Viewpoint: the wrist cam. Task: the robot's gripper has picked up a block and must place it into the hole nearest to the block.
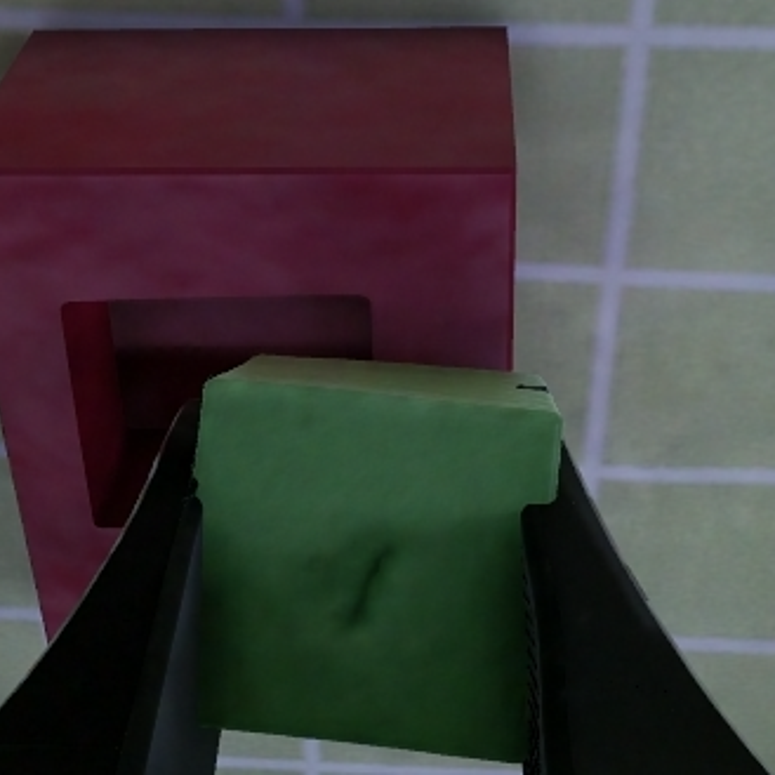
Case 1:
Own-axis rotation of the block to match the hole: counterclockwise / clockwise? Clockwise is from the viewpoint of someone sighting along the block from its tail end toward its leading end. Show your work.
Across its leading end, its midline runs from (236, 490) to (531, 522)
Matched to the hole, that would run from (235, 505) to (531, 506)
So it's rolled about 6° clockwise
=> Counterclockwise
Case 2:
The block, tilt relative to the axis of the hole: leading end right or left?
Right
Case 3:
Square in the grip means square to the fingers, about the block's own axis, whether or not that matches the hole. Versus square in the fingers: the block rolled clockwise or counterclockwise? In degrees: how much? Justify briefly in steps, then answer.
Across its leading end, its midline runs from (236, 490) to (531, 522)
Square in the fingers, that would run from (235, 507) to (531, 504)
So it's rolled about 7° clockwise
=> Clockwise, 7 degrees
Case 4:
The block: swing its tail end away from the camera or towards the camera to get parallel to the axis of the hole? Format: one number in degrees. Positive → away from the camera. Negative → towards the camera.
34
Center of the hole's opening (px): (224, 418)
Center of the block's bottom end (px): (383, 506)
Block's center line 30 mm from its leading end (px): (369, 553)
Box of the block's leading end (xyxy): [221, 345, 545, 670]
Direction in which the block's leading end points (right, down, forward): [0.04, 0.05, 1.00]
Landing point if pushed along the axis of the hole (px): (388, 433)
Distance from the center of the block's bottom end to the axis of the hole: 21.0 mm
